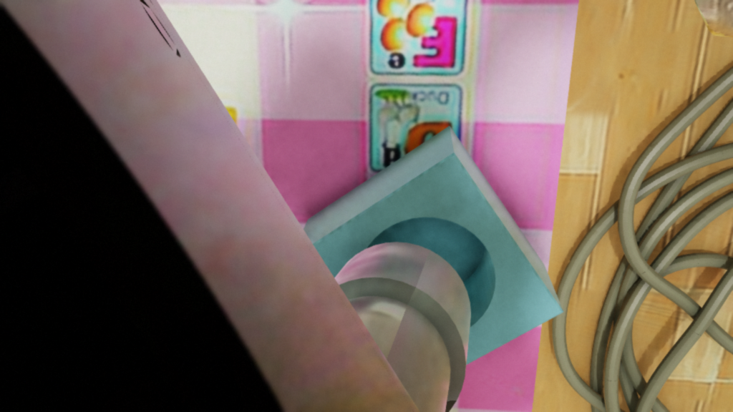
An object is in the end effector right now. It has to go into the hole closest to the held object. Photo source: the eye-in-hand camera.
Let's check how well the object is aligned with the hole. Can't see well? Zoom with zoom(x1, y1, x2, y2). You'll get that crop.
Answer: zoom(250, 112, 550, 412)
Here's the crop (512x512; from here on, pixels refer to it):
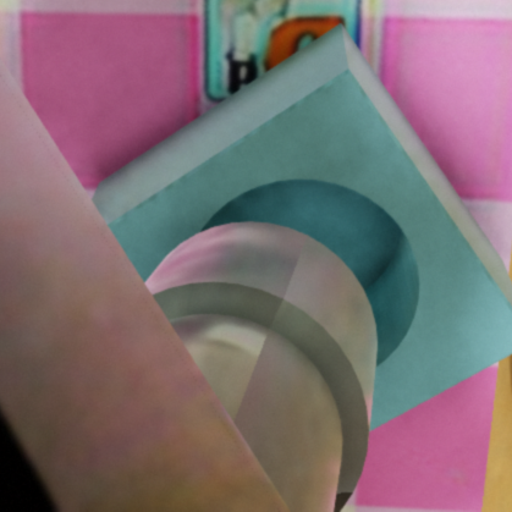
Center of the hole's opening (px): (301, 288)
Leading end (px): (254, 339)
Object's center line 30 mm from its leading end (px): (227, 405)
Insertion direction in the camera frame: [0.08, -0.34, 0.94]
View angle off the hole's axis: 26°
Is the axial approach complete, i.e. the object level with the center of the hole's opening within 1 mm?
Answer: No
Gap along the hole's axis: 25 mm
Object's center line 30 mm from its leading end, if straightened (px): (247, 433)
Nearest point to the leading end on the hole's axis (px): (301, 348)
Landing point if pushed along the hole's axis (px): (259, 280)
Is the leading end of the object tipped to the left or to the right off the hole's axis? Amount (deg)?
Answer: Right, 6°
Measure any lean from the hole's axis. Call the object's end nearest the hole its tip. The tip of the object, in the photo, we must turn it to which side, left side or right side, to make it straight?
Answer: left
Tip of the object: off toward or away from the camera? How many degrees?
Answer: Away, 8°
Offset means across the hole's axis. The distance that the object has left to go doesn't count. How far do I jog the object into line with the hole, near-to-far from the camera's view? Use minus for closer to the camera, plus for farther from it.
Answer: +1 mm
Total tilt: 11°
